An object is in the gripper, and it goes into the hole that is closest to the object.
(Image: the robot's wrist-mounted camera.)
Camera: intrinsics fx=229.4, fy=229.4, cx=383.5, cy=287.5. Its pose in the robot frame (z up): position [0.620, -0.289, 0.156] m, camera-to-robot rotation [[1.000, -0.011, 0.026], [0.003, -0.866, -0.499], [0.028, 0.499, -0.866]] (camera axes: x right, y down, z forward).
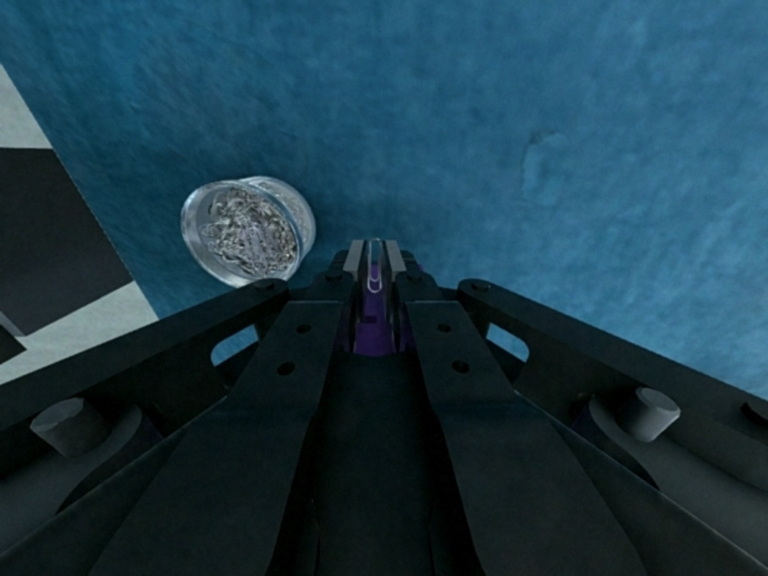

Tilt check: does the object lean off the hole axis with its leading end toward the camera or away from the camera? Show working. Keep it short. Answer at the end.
If it were straight, the object would be seen about 59° from end-on
It's seen about 68° from end-on
Its rear end leans 68 - 59 = 9° away from the camera, so its leading end points toward the camera
Final answer: Toward
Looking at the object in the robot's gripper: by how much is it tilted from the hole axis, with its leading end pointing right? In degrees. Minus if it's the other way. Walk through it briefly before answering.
Leading end at (374, 292)
20 mm back along its center line: (374, 255)
If it were straight, that would be at (373, 257)
The difference has a component of 1.1 px right
At about 2.01 px/mm, that's 1.1 / 2.01 = 0.5 mm
Its rear end leans asin(0.5 / 20) = 1° that way, so its leading end points left
Final answer: -1
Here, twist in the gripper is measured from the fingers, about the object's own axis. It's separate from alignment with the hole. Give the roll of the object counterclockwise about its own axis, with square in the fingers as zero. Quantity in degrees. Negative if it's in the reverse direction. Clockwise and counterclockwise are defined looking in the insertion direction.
-15
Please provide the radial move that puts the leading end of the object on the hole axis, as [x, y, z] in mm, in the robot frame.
[-5.1, 0.0, 15.1]
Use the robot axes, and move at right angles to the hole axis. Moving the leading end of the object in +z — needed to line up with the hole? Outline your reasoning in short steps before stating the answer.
Move right ≈ -5.8 mm, along [1.00, 0.00, -0.05]
Move away from the camera ≈ -14.9 mm, along [-0.05, 0.00, -1.00]
z: -5.8 × -0.05 + -14.9 × -1.0 = 15.2 mm
Final answer: Yes
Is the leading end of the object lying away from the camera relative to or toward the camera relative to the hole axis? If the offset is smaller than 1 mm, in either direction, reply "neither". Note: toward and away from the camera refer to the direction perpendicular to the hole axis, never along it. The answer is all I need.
Away
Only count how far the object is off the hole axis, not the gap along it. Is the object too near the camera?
No
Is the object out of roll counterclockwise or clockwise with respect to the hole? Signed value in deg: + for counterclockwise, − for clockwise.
-14
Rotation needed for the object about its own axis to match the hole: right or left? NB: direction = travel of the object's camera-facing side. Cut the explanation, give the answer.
Right
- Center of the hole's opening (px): (364, 319)
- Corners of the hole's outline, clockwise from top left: (351, 315), (377, 315), (377, 323), (350, 323)
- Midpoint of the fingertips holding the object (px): (374, 265)
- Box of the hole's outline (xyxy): [350, 315, 377, 323]
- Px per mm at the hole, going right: 2.0
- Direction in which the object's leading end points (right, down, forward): [-0.02, 0.93, 0.36]
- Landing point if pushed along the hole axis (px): (374, 302)
